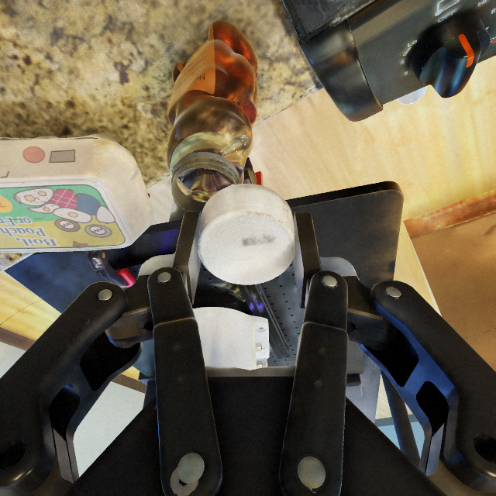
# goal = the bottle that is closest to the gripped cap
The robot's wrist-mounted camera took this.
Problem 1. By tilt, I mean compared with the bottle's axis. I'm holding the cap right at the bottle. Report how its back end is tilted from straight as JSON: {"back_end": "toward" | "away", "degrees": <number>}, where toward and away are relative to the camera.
{"back_end": "toward", "degrees": 10}
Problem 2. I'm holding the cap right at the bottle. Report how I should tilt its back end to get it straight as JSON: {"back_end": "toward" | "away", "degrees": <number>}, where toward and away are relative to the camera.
{"back_end": "away", "degrees": 10}
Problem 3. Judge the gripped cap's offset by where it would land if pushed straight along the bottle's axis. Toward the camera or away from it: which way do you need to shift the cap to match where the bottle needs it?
Away
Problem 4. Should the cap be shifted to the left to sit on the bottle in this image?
Yes
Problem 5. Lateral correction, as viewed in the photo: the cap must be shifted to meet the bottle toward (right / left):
Left
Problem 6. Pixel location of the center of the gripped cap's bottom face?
[246, 223]
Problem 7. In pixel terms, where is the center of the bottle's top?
[205, 193]
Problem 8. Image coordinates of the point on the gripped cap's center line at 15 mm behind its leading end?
[246, 245]
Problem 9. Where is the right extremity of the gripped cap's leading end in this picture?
[292, 226]
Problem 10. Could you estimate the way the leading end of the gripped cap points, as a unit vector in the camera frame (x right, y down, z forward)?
[-0.01, -0.64, 0.77]
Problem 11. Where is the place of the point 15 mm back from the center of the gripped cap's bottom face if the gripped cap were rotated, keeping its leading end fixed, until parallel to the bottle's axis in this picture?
[246, 249]
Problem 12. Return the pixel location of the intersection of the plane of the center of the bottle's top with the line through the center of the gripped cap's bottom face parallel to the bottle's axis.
[246, 187]
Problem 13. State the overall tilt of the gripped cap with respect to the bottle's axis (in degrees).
10°
